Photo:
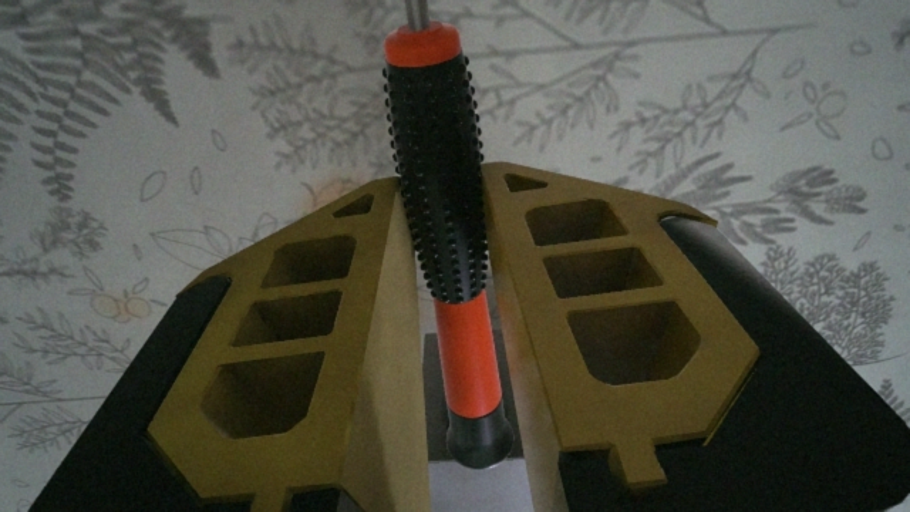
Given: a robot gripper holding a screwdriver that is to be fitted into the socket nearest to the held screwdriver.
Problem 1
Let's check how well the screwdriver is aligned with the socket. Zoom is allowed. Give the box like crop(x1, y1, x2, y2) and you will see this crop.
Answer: crop(290, 212, 590, 512)
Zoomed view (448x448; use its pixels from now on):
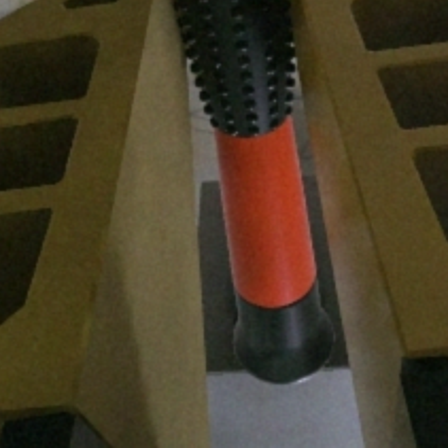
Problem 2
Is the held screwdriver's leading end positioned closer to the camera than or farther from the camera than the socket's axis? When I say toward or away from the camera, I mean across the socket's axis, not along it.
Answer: closer
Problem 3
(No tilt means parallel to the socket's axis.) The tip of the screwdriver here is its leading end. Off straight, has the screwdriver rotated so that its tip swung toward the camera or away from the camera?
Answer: Toward the camera
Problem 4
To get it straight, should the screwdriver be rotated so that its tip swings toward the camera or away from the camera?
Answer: Away from the camera
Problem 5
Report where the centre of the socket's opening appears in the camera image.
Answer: (275, 294)
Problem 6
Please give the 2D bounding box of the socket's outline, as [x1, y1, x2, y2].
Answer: [223, 250, 327, 341]
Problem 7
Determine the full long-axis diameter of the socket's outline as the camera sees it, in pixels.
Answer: 104 px
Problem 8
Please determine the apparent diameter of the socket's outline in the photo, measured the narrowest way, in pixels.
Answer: 90 px
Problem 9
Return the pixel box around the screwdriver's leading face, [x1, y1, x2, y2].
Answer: [234, 303, 334, 389]
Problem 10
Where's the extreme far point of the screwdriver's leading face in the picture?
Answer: (277, 303)
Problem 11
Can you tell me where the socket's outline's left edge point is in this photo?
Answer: (223, 302)
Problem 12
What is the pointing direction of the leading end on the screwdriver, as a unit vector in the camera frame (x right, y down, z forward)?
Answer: [0.11, 0.79, 0.60]
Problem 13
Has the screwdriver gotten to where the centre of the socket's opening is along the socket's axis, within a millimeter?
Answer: yes
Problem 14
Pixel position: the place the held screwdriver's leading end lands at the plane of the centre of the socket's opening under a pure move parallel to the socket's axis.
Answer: (284, 345)
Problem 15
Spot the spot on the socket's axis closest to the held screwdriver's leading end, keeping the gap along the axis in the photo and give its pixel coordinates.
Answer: (274, 292)
